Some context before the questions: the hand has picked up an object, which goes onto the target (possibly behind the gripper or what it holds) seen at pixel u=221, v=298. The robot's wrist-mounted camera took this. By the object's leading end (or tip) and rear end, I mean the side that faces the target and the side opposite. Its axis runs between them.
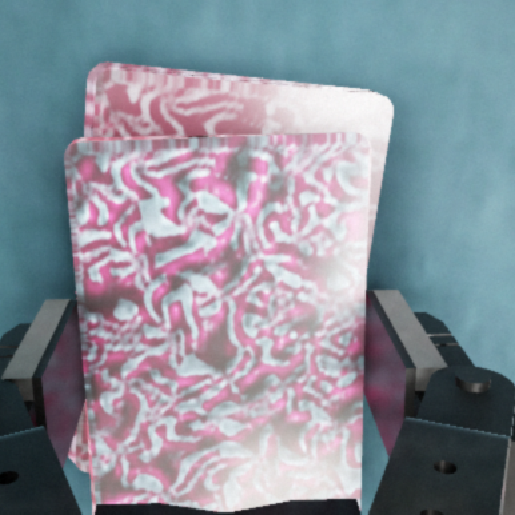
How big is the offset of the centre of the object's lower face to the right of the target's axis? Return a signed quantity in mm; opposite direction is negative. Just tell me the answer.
-0.6
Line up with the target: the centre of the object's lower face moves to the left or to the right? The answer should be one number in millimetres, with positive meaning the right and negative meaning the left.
0.6
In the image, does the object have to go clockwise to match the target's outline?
Yes.
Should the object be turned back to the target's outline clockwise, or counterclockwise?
clockwise
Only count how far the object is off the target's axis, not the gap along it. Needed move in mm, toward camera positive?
10.5 mm
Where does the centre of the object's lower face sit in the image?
(221, 350)
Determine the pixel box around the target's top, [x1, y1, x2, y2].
[69, 64, 398, 494]
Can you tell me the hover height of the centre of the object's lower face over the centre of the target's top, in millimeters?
3.0 mm
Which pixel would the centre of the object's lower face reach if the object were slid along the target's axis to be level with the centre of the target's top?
(221, 344)
